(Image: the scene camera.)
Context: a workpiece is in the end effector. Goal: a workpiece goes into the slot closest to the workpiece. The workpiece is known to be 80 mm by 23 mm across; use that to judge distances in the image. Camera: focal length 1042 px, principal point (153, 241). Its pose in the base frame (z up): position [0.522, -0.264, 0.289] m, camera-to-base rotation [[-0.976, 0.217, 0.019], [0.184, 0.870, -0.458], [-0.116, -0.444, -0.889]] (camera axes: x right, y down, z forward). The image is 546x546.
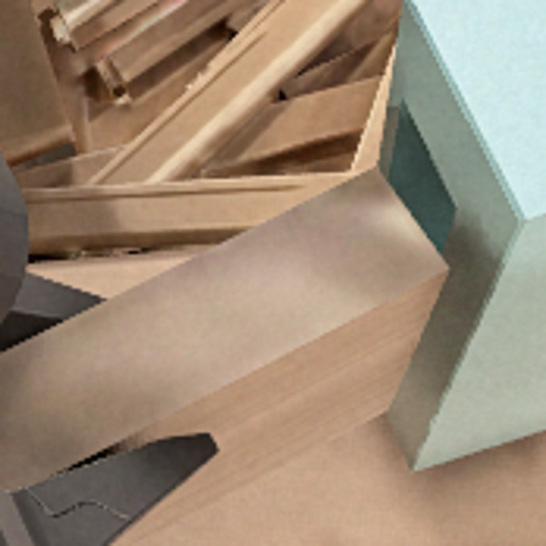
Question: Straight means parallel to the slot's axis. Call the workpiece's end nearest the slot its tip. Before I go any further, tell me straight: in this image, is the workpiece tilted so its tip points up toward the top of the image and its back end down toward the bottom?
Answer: Yes
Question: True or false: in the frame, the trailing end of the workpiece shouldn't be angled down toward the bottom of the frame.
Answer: True
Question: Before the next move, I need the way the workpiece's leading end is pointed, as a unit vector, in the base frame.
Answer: [-0.96, -0.28, -0.04]
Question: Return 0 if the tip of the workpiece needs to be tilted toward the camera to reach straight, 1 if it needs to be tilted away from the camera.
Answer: 0
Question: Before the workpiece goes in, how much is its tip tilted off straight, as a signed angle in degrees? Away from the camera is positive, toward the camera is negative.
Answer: +6°
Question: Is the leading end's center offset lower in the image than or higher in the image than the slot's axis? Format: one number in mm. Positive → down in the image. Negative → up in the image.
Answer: 9.5
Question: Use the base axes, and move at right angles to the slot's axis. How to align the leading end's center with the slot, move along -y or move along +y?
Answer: -y
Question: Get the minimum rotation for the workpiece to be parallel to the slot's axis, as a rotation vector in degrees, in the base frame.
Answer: [0, 2, -11]
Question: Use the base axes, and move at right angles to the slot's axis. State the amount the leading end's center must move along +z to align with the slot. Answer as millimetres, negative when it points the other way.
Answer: 3.5
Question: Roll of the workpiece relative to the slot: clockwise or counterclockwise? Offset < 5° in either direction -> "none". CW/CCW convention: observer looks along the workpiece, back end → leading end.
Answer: none
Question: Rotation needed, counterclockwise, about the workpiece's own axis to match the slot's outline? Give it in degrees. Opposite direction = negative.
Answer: 1
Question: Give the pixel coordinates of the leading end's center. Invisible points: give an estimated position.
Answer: (383, 305)
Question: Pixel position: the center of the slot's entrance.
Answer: (405, 250)
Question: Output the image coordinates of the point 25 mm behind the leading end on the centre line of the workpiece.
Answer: (278, 359)
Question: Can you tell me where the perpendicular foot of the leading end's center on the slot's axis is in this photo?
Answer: (368, 261)
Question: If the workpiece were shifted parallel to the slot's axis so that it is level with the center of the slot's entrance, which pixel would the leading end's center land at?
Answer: (419, 293)
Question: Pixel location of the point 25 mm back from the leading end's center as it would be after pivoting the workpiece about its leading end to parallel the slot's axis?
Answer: (268, 341)
